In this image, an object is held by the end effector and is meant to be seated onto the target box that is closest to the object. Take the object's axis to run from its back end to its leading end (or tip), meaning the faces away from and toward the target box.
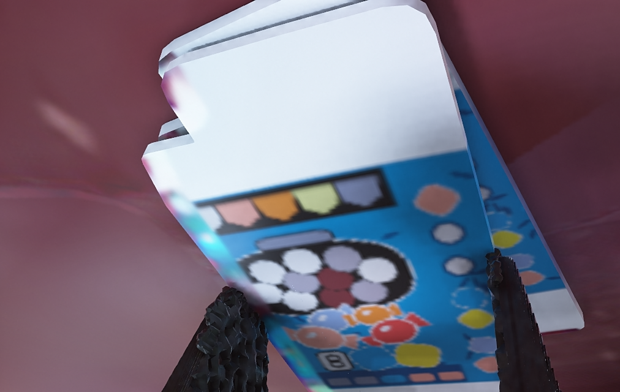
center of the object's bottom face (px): (367, 289)
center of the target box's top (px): (395, 236)
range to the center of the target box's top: 14.7 cm
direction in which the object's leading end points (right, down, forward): [0.13, -0.72, 0.68]
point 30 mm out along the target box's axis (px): (393, 360)
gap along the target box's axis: 12.7 mm
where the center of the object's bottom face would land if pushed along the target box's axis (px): (369, 241)

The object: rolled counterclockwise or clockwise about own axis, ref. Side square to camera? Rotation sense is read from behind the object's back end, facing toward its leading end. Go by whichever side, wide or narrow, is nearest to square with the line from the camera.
counterclockwise

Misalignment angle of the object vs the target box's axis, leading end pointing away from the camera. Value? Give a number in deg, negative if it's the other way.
8

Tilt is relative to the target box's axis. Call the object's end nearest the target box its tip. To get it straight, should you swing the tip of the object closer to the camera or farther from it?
closer

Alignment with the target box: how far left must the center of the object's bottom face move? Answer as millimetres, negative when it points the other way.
-6.1

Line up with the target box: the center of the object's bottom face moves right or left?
right

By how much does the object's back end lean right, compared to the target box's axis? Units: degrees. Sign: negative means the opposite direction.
-2

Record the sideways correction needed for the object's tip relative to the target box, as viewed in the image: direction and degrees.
Left, 2°

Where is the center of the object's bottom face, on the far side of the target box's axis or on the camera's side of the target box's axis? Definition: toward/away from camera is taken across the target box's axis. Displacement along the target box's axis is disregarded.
far side

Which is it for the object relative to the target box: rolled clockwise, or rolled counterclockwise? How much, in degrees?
clockwise, 9°

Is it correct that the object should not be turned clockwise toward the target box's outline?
Yes
